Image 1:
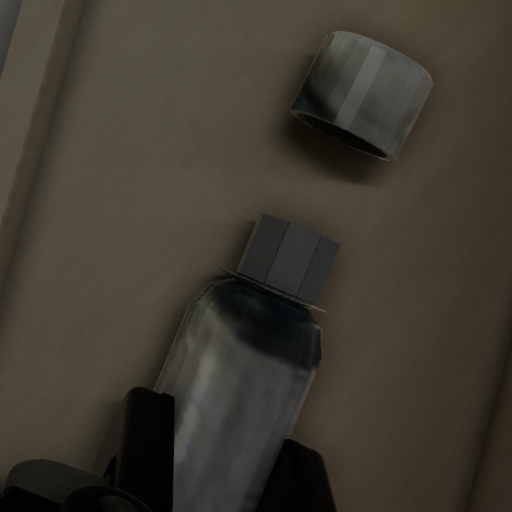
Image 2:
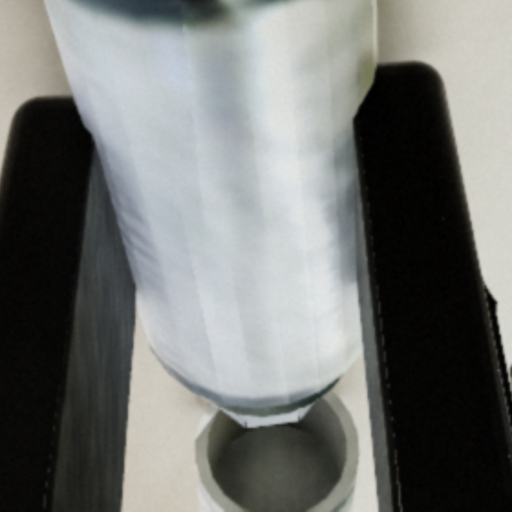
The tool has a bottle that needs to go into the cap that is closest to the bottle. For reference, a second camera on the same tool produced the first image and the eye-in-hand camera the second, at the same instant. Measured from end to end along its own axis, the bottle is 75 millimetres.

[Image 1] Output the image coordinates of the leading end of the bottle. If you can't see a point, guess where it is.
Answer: (299, 228)
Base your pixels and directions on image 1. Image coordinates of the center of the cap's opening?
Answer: (341, 135)
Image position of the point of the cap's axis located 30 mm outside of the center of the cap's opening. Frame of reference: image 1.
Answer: (251, 314)
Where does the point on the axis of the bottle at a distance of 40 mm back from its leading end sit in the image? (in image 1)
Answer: (199, 471)
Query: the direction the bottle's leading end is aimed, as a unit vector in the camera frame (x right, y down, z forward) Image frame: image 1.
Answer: [0.38, -0.92, -0.01]
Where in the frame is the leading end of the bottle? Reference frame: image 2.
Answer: (265, 363)
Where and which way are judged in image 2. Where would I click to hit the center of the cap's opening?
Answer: (276, 446)
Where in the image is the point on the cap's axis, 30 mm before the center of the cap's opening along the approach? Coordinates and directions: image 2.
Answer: (278, 308)
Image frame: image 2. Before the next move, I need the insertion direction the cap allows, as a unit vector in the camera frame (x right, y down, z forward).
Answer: [-0.01, 0.67, 0.75]
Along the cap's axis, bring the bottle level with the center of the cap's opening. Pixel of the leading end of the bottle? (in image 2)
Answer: (265, 428)
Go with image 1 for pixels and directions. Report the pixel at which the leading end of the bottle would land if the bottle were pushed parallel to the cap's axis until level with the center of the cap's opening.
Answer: (344, 138)
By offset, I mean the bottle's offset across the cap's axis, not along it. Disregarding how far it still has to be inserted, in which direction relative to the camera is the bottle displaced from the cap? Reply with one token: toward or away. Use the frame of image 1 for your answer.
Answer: away
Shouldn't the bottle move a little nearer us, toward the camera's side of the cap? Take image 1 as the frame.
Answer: Yes
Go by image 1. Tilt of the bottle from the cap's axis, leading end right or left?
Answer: left
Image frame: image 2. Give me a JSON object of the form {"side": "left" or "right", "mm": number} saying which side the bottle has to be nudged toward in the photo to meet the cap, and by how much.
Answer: {"side": "right", "mm": 1.2}
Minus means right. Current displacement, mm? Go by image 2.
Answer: 1.2 mm
